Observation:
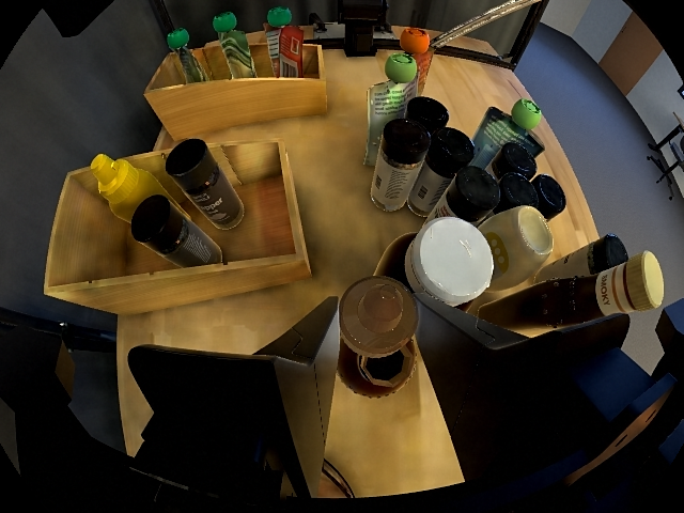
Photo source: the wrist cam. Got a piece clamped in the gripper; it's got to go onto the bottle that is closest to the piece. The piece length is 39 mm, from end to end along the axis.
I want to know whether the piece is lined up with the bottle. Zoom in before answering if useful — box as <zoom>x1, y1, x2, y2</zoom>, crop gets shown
<zoom>240, 220, 470, 450</zoom>
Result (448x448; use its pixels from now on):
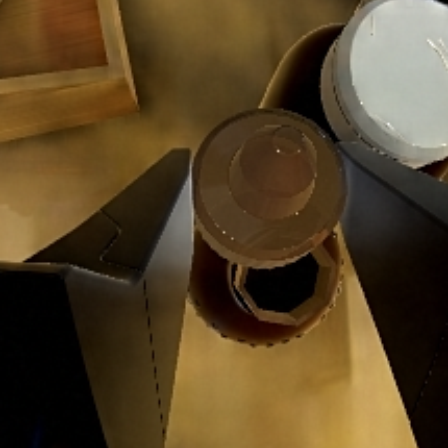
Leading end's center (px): (262, 199)
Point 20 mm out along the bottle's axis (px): (306, 284)
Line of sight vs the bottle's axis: 11°

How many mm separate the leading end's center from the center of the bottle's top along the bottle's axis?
Unclear when looking along the axis: probably 13 to 27 mm. A look from the side would help.
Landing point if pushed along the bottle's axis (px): (253, 204)

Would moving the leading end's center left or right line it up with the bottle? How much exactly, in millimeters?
9 mm right

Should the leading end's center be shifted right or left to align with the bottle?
Right

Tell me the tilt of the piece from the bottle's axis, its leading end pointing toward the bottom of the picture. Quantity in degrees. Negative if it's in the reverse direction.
9

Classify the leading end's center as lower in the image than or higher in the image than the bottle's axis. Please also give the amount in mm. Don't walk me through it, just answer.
19 mm higher

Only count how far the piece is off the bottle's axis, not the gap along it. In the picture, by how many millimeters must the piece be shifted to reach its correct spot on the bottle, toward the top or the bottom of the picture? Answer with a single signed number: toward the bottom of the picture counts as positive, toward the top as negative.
+19 mm
